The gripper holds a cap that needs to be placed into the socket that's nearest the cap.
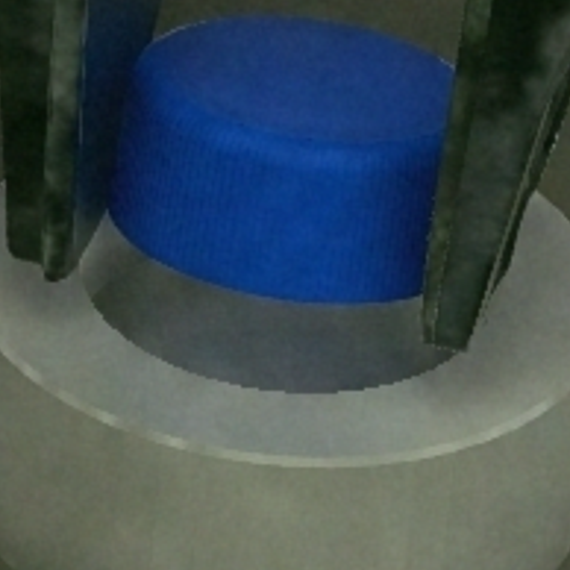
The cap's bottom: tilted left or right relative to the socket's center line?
left
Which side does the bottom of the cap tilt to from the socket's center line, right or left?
left
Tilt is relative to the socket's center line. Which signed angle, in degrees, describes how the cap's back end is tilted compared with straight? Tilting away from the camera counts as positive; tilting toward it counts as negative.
+10°
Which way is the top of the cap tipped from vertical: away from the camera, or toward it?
away
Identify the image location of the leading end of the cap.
x=291, y=226
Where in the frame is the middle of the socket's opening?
x=287, y=275
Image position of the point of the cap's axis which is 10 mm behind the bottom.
x=307, y=117
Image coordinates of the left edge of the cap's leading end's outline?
x=107, y=200
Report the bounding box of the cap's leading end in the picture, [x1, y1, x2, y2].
[108, 151, 475, 304]
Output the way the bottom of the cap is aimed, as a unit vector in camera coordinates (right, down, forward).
[-0.15, 0.92, 0.37]
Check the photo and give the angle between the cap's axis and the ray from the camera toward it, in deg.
67°
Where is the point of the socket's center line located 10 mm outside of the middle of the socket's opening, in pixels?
x=297, y=175
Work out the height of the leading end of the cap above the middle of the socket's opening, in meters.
0.0046 m
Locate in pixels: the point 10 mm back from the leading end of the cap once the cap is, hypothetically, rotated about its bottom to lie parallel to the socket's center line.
x=301, y=126
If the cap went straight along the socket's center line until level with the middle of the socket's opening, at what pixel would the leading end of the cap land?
x=287, y=272
